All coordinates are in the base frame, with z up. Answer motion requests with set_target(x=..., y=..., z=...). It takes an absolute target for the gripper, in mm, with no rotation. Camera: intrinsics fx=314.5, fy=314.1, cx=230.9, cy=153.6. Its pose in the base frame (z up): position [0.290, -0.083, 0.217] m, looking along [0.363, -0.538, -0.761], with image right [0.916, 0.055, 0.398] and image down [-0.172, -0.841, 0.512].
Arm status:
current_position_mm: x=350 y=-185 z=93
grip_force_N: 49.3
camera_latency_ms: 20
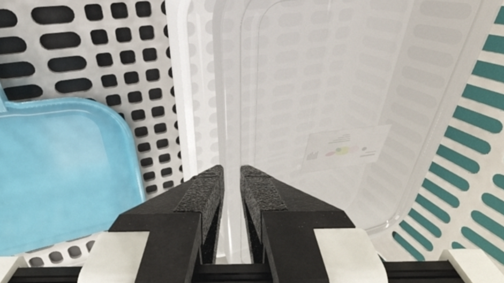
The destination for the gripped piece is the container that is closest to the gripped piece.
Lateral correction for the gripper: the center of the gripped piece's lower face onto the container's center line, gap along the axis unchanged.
set_target(x=334, y=-189, z=93)
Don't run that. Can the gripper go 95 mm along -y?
set_target(x=350, y=-280, z=93)
